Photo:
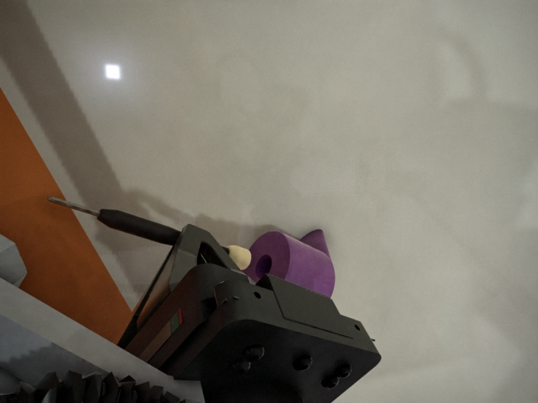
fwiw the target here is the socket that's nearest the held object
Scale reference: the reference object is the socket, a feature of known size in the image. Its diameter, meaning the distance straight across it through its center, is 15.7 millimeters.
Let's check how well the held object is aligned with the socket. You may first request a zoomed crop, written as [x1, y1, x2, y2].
[210, 220, 310, 320]
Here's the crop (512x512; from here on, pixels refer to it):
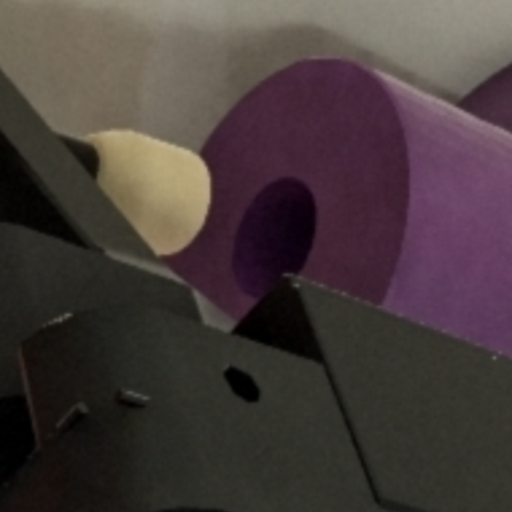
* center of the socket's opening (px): (273, 237)
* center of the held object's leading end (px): (182, 205)
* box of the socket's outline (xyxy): [232, 177, 316, 300]
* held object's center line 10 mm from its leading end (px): (118, 185)
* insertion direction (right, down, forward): [0.74, 0.39, 0.54]
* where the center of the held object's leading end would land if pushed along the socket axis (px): (273, 240)

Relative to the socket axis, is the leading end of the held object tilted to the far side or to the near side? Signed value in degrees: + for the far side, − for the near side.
5

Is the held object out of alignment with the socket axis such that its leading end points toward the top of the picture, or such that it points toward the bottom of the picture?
up

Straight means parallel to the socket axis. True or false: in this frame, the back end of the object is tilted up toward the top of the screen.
False
